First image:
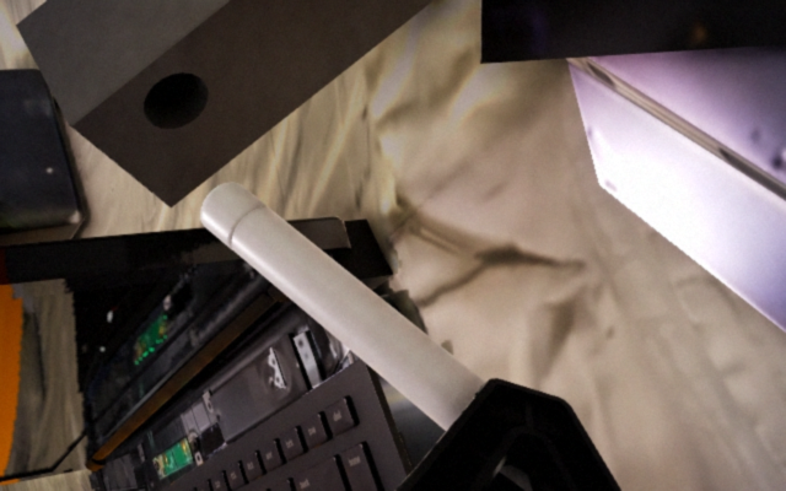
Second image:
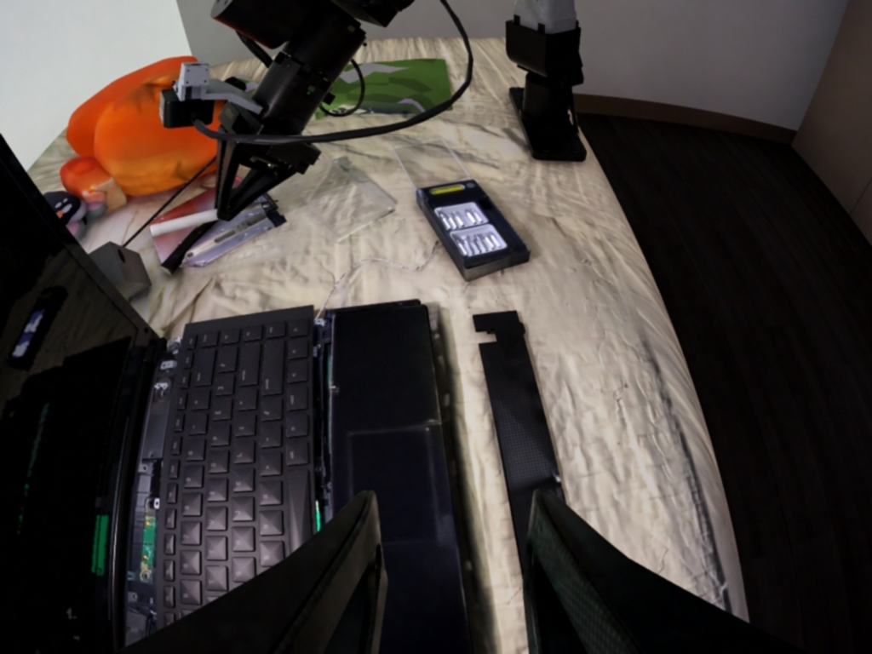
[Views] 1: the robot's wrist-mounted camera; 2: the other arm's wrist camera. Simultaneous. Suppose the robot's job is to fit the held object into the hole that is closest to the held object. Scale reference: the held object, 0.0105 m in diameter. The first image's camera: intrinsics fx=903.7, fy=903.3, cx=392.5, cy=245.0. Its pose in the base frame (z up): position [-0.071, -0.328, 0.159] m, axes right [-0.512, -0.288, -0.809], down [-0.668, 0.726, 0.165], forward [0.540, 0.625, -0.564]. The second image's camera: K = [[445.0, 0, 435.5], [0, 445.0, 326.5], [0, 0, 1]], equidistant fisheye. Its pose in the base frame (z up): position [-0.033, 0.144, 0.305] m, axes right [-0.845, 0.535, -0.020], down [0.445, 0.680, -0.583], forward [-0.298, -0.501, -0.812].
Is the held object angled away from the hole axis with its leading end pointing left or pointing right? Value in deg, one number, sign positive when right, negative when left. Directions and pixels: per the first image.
-15

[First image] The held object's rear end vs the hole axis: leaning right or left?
right

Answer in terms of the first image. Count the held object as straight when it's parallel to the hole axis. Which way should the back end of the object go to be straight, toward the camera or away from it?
Toward the camera, by 7°.

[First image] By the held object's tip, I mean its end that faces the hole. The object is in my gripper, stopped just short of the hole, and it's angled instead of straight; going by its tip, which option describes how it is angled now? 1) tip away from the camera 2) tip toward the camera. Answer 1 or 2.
2

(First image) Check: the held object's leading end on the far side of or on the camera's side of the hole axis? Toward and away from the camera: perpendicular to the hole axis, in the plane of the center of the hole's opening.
camera's side

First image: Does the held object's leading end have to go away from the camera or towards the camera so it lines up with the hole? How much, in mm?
5.8 mm away
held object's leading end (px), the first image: (217, 201)
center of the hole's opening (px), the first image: (176, 101)
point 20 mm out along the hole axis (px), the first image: (213, 158)
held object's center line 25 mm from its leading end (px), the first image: (308, 276)
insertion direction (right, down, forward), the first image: [-0.51, -0.67, 0.54]
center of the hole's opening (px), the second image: (121, 256)
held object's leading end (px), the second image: (150, 231)
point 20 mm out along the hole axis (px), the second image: (139, 246)
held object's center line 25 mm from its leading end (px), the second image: (176, 224)
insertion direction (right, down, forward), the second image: [-0.84, 0.44, -0.30]
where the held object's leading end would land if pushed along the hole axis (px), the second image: (118, 249)
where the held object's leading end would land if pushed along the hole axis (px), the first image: (149, 93)

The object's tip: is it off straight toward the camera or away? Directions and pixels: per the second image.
Toward, by 11°.

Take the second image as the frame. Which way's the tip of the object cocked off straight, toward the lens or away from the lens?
Toward
